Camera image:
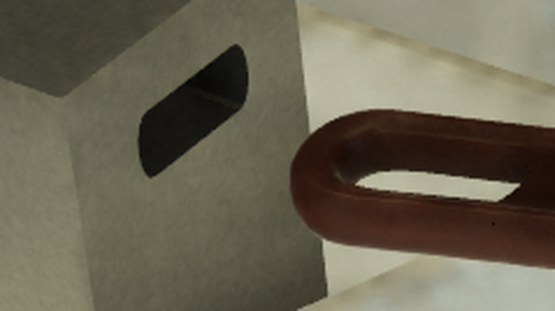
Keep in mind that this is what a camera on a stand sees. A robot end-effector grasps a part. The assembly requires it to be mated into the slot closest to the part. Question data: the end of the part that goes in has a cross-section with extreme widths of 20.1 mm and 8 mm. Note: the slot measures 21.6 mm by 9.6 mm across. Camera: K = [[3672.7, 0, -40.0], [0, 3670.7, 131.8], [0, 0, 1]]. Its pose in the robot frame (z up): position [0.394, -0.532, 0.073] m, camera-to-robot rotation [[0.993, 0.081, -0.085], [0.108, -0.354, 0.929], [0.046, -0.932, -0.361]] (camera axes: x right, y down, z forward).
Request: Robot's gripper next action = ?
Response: Swing the part's tail end 11° toward the bottom of the picture and 7° toward the viewer, pivoting on its leading end. Roll it 5° clockwise, as seen from its tail end. Shift the part 2.4 mm toward the top of the picture and 4.2 mm toward the viewer. Then push it straight in.
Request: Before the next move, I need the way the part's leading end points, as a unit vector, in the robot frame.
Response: [-0.90, 0.42, -0.12]
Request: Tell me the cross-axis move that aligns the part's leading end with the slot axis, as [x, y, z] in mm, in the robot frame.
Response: [-1.6, -2.2, 4.0]
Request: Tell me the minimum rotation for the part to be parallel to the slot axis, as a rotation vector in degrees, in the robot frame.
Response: [4, 6, -11]
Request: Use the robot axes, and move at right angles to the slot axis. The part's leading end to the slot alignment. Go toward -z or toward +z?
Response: +z
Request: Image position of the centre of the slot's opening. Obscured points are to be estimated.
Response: [194, 110]
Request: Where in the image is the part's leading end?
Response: [297, 167]
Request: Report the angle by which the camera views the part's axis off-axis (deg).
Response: 64
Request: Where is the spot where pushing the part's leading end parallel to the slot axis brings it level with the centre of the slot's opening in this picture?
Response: [205, 135]
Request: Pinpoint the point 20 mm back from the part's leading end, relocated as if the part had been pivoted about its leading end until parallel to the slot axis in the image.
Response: [432, 215]
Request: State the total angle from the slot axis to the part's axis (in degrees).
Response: 13
